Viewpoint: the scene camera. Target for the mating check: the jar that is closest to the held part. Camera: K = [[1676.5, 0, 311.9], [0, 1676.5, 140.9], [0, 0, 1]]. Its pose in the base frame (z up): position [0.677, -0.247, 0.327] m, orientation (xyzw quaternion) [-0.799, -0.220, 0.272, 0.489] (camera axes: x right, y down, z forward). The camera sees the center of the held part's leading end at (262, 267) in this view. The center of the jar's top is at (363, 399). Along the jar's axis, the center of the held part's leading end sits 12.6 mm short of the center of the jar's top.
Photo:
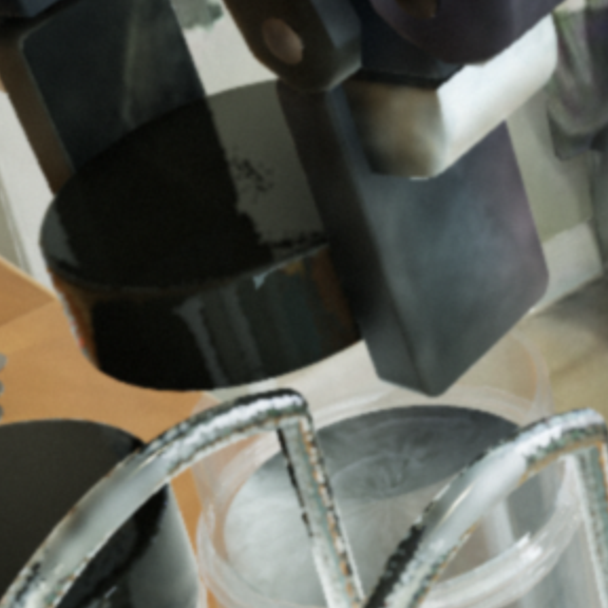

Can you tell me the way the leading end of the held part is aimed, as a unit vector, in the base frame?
[-0.01, 0.11, -0.99]
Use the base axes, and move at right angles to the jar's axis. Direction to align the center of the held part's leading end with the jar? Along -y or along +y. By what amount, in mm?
3 mm -y
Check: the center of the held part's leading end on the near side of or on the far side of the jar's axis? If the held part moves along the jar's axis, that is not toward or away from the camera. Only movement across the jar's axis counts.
far side
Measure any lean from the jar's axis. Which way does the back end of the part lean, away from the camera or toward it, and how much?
Toward the camera, 5 degrees.
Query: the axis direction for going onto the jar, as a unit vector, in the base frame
[0.00, 0.00, -1.00]
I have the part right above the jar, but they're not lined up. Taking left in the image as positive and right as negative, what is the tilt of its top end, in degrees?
4°
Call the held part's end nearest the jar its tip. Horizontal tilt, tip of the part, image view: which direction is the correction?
Left
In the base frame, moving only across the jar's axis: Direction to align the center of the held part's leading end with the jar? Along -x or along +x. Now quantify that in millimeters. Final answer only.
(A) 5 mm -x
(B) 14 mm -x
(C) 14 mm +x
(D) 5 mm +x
C
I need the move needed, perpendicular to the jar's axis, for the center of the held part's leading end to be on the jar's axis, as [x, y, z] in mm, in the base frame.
[13.6, -3.2, 0.0]
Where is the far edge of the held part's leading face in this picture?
(241, 179)
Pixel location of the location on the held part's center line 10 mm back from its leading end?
(235, 192)
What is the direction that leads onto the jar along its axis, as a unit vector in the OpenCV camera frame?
[0.22, 0.90, 0.37]
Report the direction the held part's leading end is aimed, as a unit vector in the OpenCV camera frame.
[0.28, 0.85, 0.45]
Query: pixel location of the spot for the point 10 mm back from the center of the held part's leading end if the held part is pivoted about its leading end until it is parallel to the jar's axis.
(241, 187)
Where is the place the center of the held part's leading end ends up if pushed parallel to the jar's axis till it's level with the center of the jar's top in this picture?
(287, 363)
